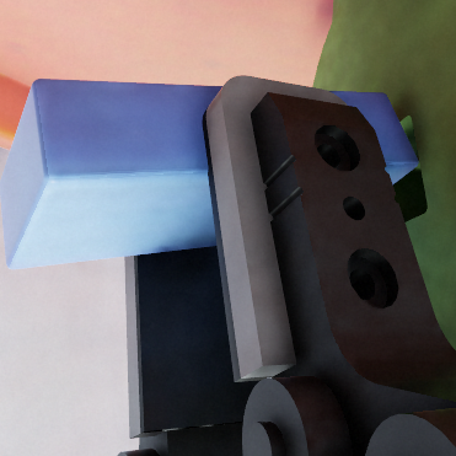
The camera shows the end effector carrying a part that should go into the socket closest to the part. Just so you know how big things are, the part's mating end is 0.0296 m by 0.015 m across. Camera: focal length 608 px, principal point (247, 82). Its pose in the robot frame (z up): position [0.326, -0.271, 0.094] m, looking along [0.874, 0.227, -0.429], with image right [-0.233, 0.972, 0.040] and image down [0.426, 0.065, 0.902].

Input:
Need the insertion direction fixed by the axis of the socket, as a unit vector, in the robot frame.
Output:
[0.00, 1.00, 0.00]

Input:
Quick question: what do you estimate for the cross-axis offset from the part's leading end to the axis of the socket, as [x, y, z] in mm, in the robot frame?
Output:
[1.4, 0.0, 3.3]

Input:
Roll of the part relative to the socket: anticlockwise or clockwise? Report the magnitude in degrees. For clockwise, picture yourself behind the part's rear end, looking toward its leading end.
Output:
anticlockwise, 11 degrees

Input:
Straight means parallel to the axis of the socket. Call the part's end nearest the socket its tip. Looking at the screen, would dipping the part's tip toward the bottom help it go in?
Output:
Yes

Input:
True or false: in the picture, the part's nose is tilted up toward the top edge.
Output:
True

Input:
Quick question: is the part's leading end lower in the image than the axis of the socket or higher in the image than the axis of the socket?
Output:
higher

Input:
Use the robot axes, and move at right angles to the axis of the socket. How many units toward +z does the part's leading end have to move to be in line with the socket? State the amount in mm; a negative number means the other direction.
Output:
+3.3

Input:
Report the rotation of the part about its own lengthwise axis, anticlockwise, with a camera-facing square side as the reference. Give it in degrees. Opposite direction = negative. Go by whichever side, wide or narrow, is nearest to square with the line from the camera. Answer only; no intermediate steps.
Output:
+26

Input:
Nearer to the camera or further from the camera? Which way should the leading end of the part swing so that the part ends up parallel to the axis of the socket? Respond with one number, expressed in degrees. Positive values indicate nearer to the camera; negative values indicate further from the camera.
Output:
+18

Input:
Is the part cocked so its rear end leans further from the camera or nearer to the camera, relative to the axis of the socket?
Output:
nearer
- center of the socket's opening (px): (379, 185)
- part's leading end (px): (357, 166)
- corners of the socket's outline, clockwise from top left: (343, 166), (411, 112), (428, 211), (352, 247)
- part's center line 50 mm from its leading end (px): (96, 178)
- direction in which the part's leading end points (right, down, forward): [0.86, 0.04, 0.52]
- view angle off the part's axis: 49 degrees
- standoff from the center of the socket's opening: 4.6 mm
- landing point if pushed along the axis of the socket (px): (380, 166)
